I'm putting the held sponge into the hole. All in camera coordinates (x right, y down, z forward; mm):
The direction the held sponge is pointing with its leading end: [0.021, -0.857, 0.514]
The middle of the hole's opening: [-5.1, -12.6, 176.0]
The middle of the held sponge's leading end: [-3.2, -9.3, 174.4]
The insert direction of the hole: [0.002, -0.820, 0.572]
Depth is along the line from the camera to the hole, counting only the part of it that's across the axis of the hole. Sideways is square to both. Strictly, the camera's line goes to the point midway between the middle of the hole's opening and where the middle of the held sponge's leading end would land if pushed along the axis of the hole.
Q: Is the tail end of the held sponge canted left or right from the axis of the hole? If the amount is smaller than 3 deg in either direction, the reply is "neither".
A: neither
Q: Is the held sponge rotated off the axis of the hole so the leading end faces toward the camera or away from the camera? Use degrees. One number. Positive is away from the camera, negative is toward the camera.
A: -4
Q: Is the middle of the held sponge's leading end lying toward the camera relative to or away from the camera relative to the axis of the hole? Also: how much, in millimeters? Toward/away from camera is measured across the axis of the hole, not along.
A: away, 0.6 mm
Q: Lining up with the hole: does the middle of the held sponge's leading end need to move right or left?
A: left
